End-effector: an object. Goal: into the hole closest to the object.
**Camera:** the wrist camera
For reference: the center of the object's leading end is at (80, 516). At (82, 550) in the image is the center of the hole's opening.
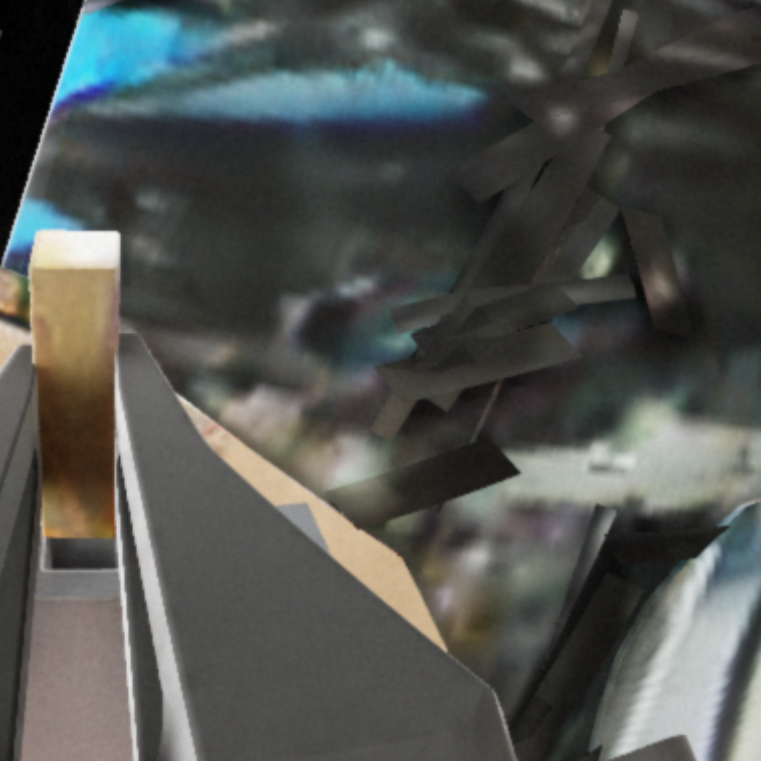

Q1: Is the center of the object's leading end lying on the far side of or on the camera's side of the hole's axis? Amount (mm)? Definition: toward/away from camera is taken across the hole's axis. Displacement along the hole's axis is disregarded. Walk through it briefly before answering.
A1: Leading end at (80, 516), hole at (82, 550)
Gap along the axis ≈ 7.9 mm
Pushed straight in, it lands at (81, 555)
Its miss has a component of 5.9 px towards the camera
Scale that way ≈ 3.55 px/mm
Offset = 5.9 / 3.55 = 1.7 mm
So: Camera's side, 1.7 mm
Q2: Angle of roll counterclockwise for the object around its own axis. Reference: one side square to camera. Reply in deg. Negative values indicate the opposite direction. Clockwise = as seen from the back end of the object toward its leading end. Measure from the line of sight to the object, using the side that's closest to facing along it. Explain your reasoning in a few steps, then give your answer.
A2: Across its leading end, its midline runs from (44, 515) to (116, 517)
Square to the camera, that would run from (44, 516) to (116, 515)
So it's rolled about 3° clockwise
So: -3
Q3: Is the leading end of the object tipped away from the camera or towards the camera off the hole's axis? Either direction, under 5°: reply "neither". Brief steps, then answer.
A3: If it were straight, the object would be seen about 56° from end-on
It's seen about 44° from end-on
Its back end leans 56 - 44 = 12° towards the camera, so its leading end points away from the camera
So: Away
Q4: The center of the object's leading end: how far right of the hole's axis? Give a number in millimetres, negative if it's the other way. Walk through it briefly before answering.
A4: Leading end at (80, 516), hole at (82, 550)
Gap along the axis ≈ 7.9 mm
Pushed straight in, it lands at (81, 555)
Its miss has a component of 1.3 px left
Scale that way ≈ 6.31 px/mm
Offset = 1.3 / 6.31 = 0.2 mm
So: -0.2
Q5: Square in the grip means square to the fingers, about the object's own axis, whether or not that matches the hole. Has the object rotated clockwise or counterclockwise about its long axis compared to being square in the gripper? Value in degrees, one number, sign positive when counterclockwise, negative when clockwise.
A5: -2
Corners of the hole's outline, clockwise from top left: (46, 531), (118, 530), (121, 569), (43, 569)
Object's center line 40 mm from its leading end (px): (76, 302)
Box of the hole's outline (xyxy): [43, 530, 121, 569]
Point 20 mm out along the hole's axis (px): (80, 446)
